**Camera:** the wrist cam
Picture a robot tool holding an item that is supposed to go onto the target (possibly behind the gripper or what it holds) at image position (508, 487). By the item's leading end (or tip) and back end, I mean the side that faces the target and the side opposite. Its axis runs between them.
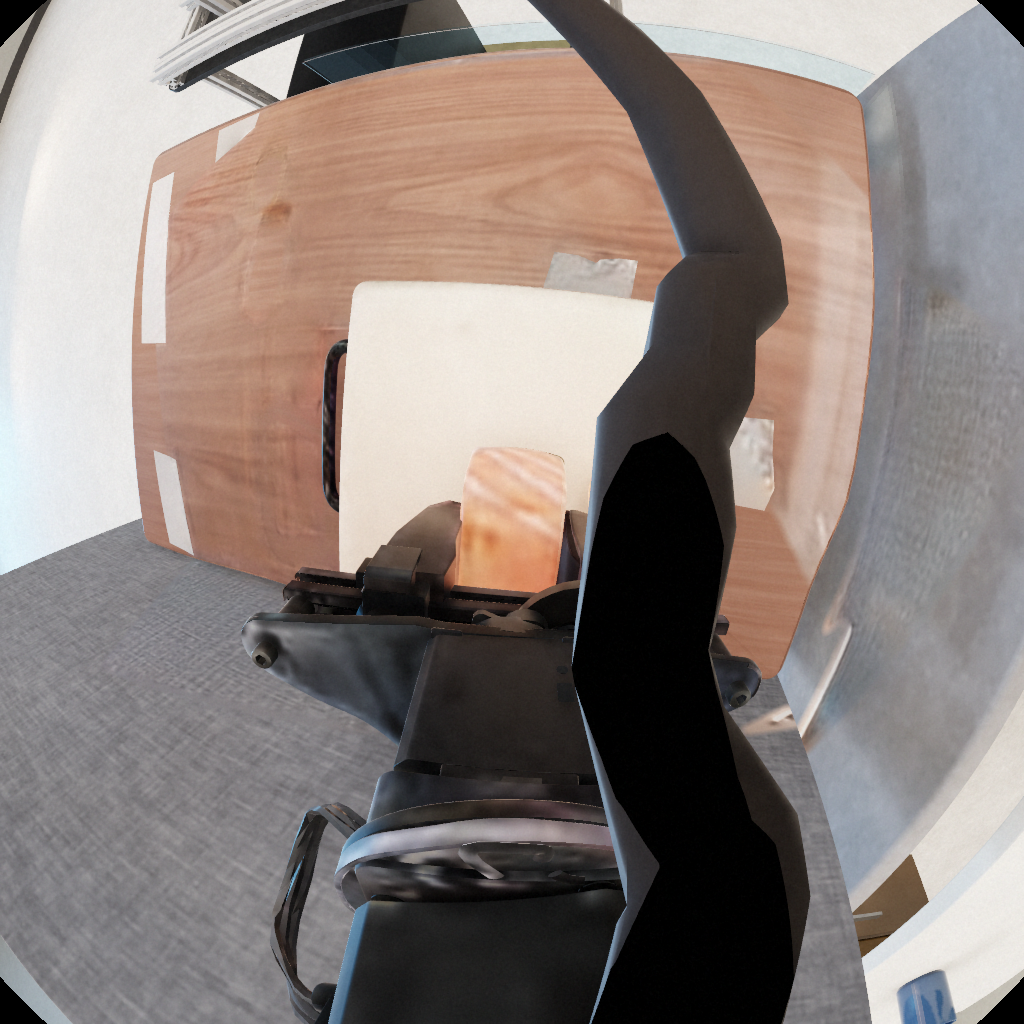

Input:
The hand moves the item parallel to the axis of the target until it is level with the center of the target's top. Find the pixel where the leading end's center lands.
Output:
[527, 506]
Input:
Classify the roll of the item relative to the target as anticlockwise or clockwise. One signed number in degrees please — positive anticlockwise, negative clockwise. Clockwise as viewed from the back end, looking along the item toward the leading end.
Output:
2.5
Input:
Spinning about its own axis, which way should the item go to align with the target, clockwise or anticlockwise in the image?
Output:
It should go clockwise.
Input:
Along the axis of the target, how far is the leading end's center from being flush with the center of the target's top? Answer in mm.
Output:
23.4 mm
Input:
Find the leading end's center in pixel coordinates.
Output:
[511, 526]
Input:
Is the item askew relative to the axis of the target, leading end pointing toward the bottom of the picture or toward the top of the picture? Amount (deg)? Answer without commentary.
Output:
1.3° down
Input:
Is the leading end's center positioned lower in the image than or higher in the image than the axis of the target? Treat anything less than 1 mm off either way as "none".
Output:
lower
